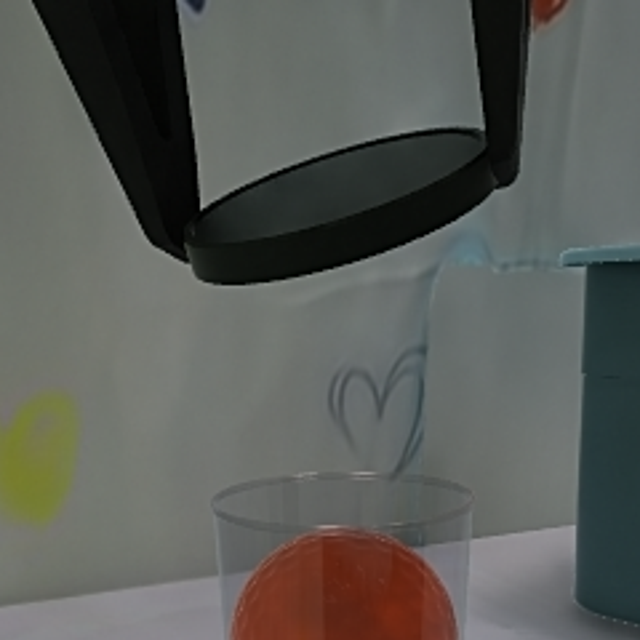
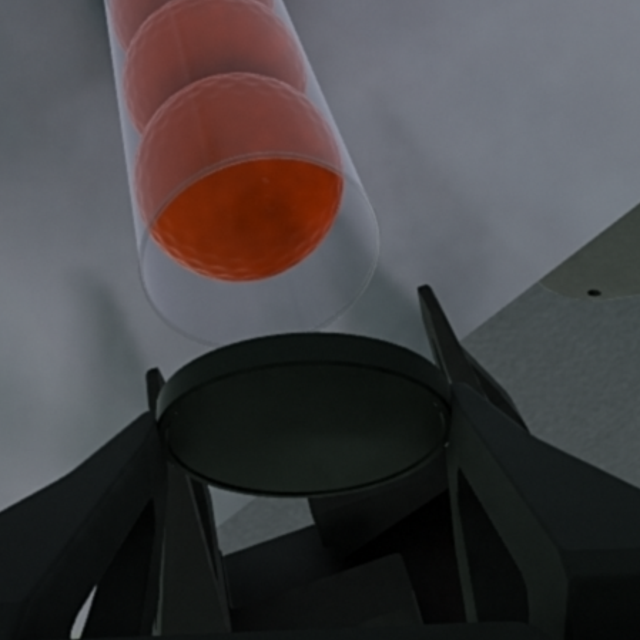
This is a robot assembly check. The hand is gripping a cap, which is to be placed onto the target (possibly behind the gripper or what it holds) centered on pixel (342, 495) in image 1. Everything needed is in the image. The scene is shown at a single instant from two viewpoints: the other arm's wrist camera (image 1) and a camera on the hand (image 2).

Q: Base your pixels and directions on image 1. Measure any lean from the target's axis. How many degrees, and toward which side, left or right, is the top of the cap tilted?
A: 13 degrees, left

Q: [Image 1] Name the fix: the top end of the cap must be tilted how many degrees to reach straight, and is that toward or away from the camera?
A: 16 degrees away from the camera
